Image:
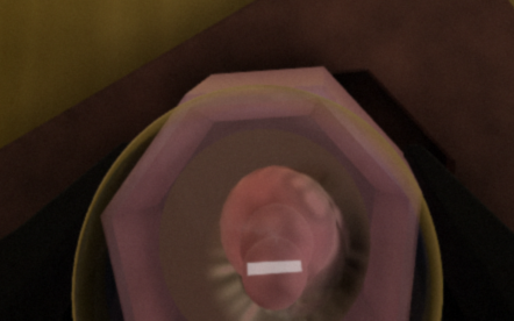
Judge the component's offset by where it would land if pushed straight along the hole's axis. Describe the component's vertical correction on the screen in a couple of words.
Move it down
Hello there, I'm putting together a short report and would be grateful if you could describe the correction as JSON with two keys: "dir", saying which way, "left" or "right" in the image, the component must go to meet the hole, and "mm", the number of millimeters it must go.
{"dir": "right", "mm": 8}
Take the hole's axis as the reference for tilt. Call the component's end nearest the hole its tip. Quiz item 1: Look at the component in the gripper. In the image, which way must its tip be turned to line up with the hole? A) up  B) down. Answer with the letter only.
B
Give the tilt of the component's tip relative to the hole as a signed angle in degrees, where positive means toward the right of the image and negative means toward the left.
-5°
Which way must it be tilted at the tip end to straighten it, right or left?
right
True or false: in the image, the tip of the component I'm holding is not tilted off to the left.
False
